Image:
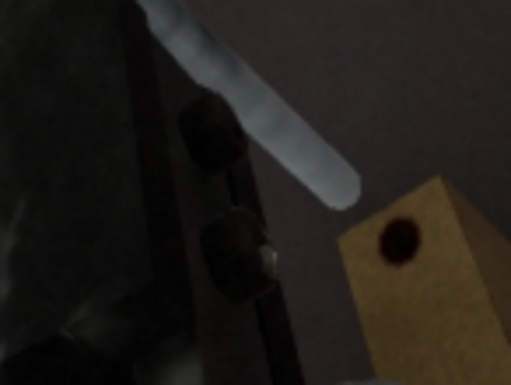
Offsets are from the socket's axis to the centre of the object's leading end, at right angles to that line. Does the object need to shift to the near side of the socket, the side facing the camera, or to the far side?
far
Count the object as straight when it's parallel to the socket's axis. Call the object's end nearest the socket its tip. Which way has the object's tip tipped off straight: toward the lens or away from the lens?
Away from the lens, by 11°.
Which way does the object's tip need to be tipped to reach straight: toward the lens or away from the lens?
Toward the lens, by 11°.
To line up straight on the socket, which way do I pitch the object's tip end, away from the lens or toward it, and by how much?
Toward the lens, 11°
